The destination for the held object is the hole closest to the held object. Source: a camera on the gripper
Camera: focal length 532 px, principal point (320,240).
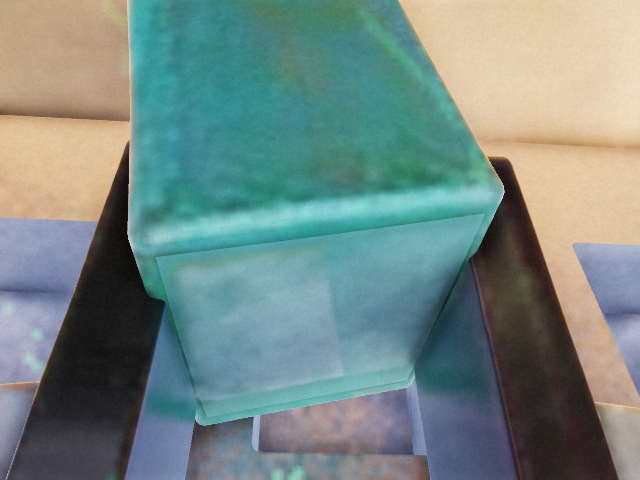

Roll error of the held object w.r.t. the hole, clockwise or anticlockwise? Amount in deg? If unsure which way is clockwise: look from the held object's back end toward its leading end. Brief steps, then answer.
Across its leading end, its midline runs from (185,290) to (369,263)
Matched to the hole, that would run from (186,273) to (372,279)
So it's rolled about 12° anticlockwise
So: 12° anticlockwise

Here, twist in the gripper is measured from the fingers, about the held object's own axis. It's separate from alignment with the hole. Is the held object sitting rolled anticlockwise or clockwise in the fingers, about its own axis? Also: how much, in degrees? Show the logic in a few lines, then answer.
Across its leading end, its midline runs from (185,290) to (369,263)
Square in the fingers, that would run from (186,273) to (372,279)
So it's rolled about 12° anticlockwise
So: 12° anticlockwise

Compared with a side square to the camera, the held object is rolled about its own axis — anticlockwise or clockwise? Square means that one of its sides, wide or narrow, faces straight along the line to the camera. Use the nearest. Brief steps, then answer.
Across its leading end, its midline runs from (185,290) to (369,263)
Square to the camera, that would run from (185,277) to (372,275)
So it's rolled about 9° anticlockwise
So: Anticlockwise

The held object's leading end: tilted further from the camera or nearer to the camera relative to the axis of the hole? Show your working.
If it were straight, the held object would be seen about 38° from end-on
It's seen about 34° from end-on
Its back end leans 38 - 34 = 4° nearer to the camera, so its leading end points further from the camera
So: Further
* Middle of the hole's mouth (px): (347,325)
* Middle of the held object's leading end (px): (280,276)
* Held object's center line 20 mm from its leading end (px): (280,181)
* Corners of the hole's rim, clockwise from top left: (267,228), (416,235), (455,456), (248,452)
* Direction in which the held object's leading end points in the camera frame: [-0.06, 0.62, 0.79]
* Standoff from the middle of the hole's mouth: 11.8 mm
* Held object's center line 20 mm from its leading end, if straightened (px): (282,173)
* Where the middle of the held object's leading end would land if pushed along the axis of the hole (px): (279,321)
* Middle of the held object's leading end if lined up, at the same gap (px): (356,281)
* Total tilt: 4°
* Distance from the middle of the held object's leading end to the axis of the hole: 11.3 mm
